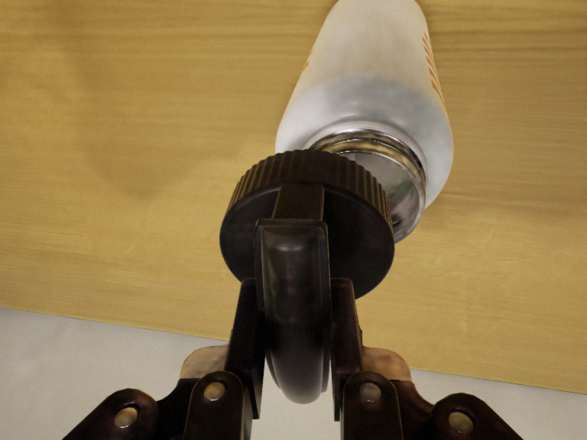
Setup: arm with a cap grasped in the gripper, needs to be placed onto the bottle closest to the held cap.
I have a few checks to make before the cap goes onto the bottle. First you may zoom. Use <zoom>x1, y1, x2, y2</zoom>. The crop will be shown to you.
<zoom>60, 40, 420, 400</zoom>
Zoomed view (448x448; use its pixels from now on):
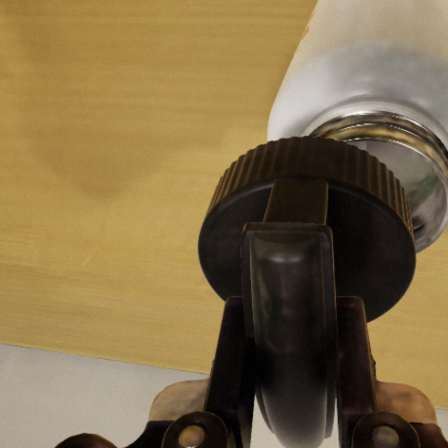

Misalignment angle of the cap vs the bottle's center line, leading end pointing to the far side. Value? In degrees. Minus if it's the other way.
1
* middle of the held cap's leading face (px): x=309, y=220
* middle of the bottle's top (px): x=368, y=206
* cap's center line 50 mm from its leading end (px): x=297, y=339
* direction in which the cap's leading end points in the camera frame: [0.10, -0.65, 0.76]
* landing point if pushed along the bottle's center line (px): x=315, y=197
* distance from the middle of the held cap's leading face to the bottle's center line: 19 mm
